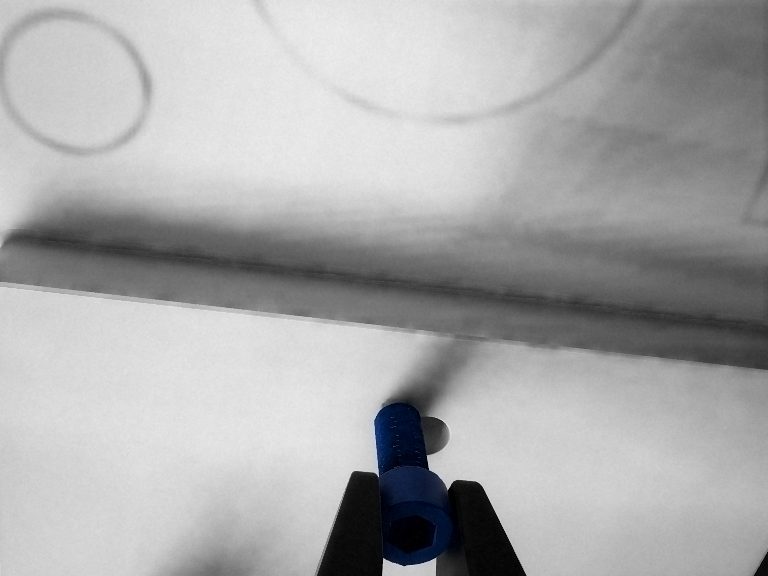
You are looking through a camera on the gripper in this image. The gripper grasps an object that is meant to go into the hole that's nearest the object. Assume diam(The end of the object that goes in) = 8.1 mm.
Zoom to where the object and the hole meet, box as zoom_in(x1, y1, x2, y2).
zoom_in(320, 356, 540, 576)
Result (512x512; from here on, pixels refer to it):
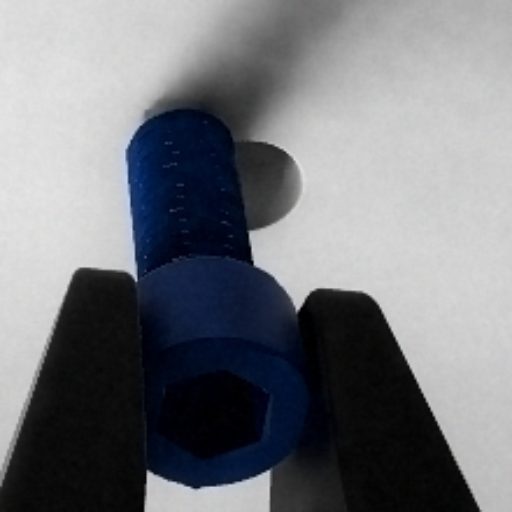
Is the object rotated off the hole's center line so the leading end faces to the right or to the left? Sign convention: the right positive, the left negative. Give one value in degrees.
-1
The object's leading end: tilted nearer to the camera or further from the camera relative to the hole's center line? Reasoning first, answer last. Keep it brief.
Leading end at [180, 148]
20 mm back along its center line: [202, 326]
If it were straight, that would be at [199, 347]
The difference has a component of 19.1 px nearer to the camera
At about 10.7 px/mm, that's 19.1 / 10.7 = 1.8 mm
Its back end leans asin(1.8 / 20) = 5° that way, so its leading end points further from the camera
Final answer: further
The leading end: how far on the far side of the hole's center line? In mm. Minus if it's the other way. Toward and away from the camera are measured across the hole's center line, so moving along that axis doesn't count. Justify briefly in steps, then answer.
Leading end at [180, 148], hole at [243, 187]
Gap along the axis ≈ 0.6 mm
Pushed straight in, it lands at [179, 143]
Its miss has a component of 50.7 px nearer to the camera
Scale that way ≈ 10.0 px/mm
Offset = 50.7 / 10.0 = 5.1 mm
Final answer: -5.1
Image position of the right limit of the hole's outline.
[302, 181]
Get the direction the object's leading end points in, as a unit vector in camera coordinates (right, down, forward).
[-0.06, -0.46, 0.88]
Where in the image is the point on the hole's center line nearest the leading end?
[244, 192]
